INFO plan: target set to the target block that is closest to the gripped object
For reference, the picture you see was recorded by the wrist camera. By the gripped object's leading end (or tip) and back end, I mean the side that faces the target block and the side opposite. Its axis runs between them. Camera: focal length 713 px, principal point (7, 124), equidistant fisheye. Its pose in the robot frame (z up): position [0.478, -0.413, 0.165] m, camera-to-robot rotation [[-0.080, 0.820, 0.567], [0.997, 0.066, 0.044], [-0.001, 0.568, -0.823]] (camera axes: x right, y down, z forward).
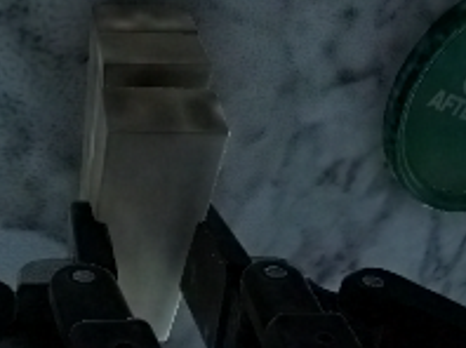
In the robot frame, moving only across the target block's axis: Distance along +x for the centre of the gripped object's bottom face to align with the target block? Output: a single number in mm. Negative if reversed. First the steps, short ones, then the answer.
Move right ≈ 2.3 mm, along [-0.35, 0.94, 0.00]
Move to the far side ≈ 0.1 mm, along [0.94, 0.35, 0.00]
x: 2.3 × -0.35 + 0.1 × 0.94 = -0.7 mm
So: -0.7

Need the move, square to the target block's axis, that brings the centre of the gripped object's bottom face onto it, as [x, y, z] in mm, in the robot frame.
[-0.7, 2.2, 0.0]

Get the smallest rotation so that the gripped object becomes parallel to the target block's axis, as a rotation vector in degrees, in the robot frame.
[0, -5, 0]

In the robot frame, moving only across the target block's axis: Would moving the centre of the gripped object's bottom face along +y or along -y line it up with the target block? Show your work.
Move right ≈ 2.3 mm, along [-0.35, 0.94, 0.00]
Move to the far side ≈ 0.1 mm, along [0.94, 0.35, 0.00]
y: 2.3 × 0.94 + 0.1 × 0.35 = 2.2 mm
So: +y

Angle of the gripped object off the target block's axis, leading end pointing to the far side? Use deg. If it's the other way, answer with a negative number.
-5

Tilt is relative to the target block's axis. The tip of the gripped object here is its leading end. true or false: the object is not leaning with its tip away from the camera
true

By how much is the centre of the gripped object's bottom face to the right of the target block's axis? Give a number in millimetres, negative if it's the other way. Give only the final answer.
-2.3

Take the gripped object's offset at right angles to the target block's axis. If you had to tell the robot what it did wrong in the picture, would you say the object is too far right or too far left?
I'd say it's too far left.

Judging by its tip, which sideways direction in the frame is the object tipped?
Right

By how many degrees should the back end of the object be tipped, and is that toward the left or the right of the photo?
2°, toward the right.
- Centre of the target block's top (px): (142, 194)
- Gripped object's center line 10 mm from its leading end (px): (141, 240)
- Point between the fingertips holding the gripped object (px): (136, 237)
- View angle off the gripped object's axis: 48°
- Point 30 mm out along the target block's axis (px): (161, 282)
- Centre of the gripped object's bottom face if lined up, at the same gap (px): (145, 207)
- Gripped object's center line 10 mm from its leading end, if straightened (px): (142, 237)
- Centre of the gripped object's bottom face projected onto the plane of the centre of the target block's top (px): (133, 195)
